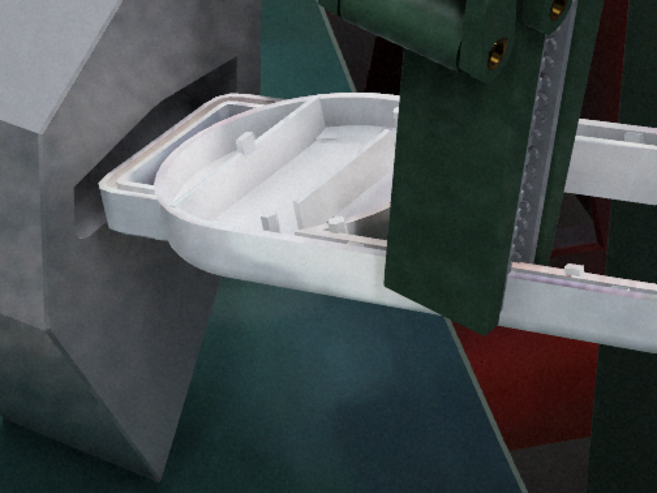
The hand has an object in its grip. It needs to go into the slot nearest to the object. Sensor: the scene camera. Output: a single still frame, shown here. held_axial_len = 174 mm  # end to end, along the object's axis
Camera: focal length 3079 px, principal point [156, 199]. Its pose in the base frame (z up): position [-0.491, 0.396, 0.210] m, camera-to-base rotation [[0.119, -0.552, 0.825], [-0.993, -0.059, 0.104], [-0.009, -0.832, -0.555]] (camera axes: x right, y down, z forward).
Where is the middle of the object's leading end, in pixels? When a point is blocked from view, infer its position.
[161, 159]
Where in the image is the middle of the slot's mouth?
[158, 141]
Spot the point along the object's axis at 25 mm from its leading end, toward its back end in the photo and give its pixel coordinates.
[252, 173]
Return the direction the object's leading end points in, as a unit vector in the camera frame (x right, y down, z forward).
[-0.77, -0.12, 0.62]
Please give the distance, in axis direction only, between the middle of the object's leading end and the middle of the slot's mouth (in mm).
5.6
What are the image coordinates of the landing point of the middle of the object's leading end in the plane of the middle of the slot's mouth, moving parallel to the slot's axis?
[139, 152]
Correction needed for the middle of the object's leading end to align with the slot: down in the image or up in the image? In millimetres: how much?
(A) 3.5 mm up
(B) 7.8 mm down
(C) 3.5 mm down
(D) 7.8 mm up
A
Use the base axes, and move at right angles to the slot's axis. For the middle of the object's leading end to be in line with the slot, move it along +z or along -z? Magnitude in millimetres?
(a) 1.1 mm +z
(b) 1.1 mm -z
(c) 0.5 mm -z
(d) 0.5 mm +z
b
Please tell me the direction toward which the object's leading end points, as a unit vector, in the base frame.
[0.49, 0.84, -0.24]
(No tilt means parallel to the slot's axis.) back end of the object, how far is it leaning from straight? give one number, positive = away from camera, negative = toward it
-11°
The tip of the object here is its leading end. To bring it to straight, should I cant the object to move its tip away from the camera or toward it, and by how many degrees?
Tip toward the camera, 11°
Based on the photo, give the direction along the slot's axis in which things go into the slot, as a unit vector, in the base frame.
[0.45, 0.89, 0.00]
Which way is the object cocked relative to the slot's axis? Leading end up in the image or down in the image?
down
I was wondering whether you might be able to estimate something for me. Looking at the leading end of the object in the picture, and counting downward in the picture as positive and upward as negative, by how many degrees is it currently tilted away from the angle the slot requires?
+9°
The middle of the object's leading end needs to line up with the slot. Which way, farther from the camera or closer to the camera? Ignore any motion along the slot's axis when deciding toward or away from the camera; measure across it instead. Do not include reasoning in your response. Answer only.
farther
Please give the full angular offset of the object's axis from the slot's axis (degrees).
14
